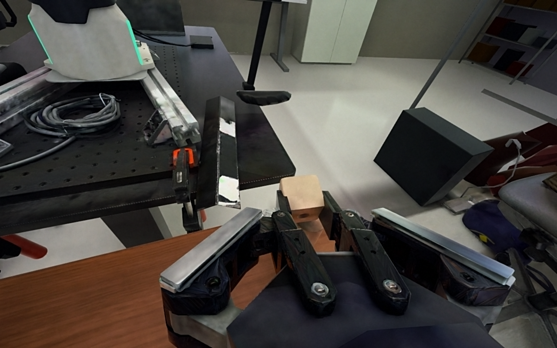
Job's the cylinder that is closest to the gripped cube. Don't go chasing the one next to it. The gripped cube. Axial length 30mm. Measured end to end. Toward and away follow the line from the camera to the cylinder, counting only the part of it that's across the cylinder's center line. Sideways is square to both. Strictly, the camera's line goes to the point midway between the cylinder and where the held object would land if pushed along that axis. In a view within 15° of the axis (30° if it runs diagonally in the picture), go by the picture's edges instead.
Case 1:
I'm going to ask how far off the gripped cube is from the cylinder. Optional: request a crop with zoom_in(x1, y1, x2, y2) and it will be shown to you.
zoom_in(260, 160, 360, 260)
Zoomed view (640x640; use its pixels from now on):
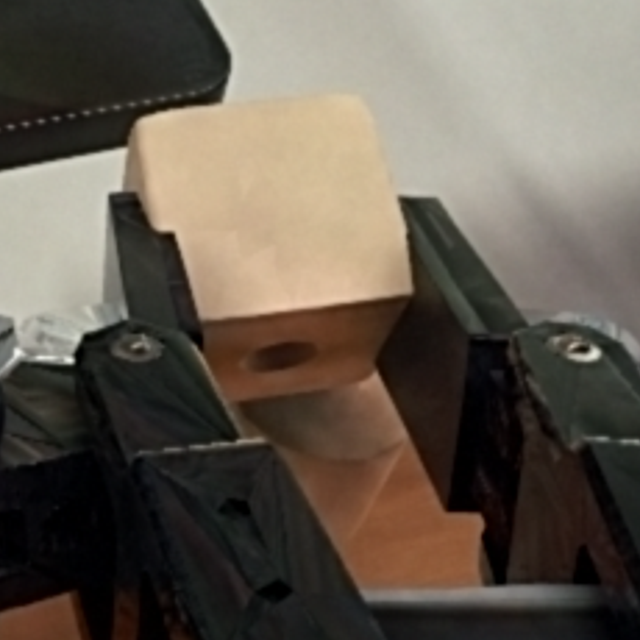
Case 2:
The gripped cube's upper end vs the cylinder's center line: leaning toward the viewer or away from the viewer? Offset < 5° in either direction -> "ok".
Toward
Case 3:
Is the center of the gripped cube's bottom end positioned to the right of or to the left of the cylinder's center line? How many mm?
Left, 13 mm
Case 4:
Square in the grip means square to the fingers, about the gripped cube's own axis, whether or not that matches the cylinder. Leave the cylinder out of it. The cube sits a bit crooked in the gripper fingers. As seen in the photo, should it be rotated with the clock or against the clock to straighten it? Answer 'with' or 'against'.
with
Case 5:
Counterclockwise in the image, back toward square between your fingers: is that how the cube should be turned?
No
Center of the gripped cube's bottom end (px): [240, 301]
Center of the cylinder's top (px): [322, 365]
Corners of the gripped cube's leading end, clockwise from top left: [116, 221], [322, 198], [370, 385], [149, 414]
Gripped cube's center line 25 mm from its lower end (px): [269, 218]
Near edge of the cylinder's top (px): [294, 452]
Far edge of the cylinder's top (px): [347, 287]
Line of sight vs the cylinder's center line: 37°
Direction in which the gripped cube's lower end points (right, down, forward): [-0.06, 0.53, 0.85]
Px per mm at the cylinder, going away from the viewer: 5.9
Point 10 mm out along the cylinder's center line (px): [339, 323]
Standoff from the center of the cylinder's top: 7 mm
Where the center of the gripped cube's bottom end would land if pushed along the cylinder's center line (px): [231, 328]
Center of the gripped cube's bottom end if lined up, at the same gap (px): [333, 338]
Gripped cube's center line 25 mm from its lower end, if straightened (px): [276, 180]
